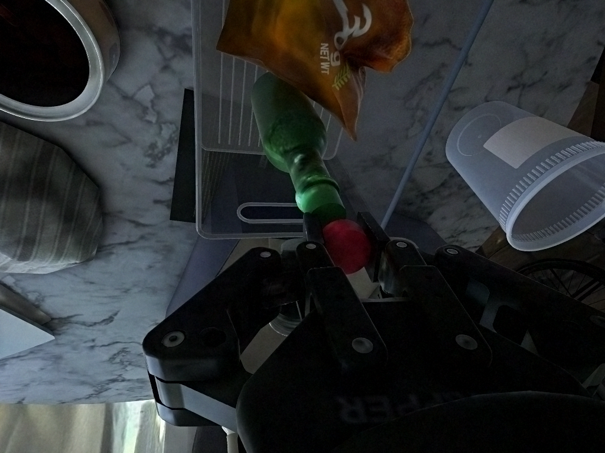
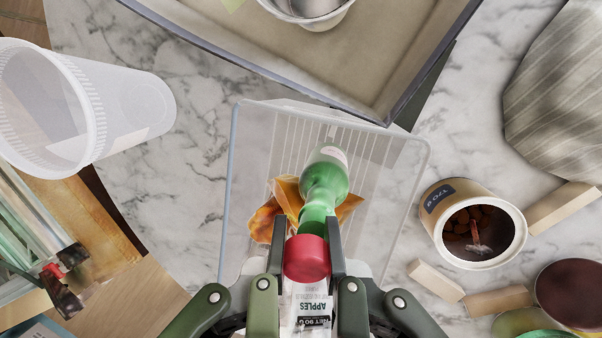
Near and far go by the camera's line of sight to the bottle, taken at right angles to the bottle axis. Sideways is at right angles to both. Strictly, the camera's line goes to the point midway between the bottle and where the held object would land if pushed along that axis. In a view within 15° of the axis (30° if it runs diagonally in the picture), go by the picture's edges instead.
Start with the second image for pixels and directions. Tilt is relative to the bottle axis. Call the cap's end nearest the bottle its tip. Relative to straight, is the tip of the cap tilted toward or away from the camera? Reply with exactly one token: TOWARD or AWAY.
TOWARD
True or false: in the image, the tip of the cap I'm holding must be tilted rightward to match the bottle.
True
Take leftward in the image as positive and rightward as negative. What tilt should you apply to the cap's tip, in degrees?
-9°
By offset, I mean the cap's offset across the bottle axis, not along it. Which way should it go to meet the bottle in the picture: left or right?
Right
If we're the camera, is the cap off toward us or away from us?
toward us
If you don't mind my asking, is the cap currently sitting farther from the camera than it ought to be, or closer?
closer
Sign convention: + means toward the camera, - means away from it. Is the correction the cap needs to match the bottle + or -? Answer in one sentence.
The correction is -.
